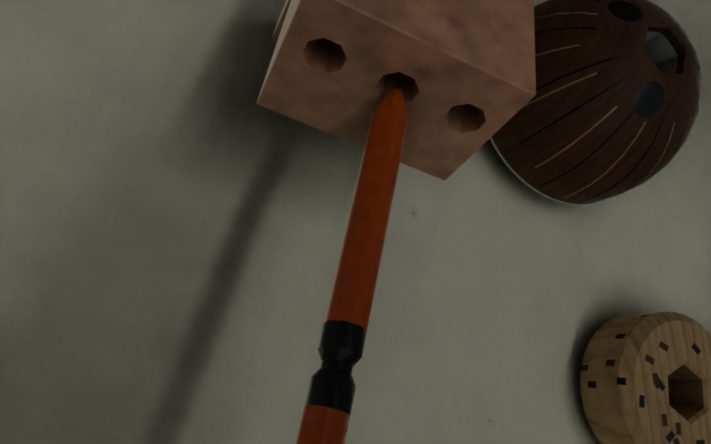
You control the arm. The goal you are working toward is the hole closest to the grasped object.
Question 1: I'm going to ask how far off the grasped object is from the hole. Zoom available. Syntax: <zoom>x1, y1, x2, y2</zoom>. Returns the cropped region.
<zoom>310, 60, 480, 230</zoom>
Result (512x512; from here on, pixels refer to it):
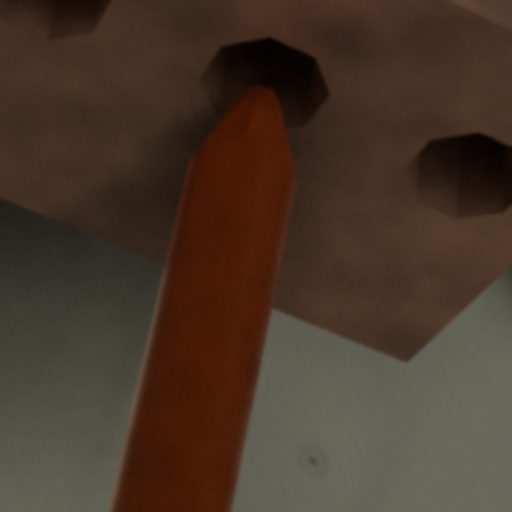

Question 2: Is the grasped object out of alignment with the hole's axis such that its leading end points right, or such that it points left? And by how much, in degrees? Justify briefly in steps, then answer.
Leading end at [258, 98]
20 mm back along its center line: [203, 353]
If it were straight, that would be at [220, 337]
The difference has a component of 14.5 px left
At about 16.68 px/mm, that's 14.5 / 16.68 = 0.9 mm
Its tail end leans asin(0.9 / 20) = 3° that way, so its leading end points right
Answer: right, 3°

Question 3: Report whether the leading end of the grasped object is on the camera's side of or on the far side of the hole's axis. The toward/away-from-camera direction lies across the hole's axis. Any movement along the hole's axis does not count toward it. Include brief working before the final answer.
Leading end at [258, 98], hole at [264, 86]
Gap along the axis ≈ 0.4 mm
Pushed straight in, it lands at [259, 93]
Its miss has a component of 7.6 px away from the camera
Scale that way ≈ 11.14 px/mm
Offset = 7.6 / 11.14 = 0.7 mm
Answer: far side

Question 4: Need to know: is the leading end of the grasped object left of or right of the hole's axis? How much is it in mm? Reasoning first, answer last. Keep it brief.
Leading end at [258, 98], hole at [264, 86]
Gap along the axis ≈ 0.4 mm
Pushed straight in, it lands at [259, 93]
Its miss has a component of 3.8 px left
Scale that way ≈ 15.25 px/mm
Offset = 3.8 / 15.25 = 0.2 mm
Answer: left, 0.2 mm

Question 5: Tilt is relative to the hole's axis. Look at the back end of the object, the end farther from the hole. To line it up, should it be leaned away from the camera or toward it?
Toward it

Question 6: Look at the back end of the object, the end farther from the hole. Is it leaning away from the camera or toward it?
Away
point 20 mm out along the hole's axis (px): [226, 325]
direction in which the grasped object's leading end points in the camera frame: [0.20, -0.88, 0.44]
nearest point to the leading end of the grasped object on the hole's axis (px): [263, 91]
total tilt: 6°
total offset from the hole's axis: 0.7 mm
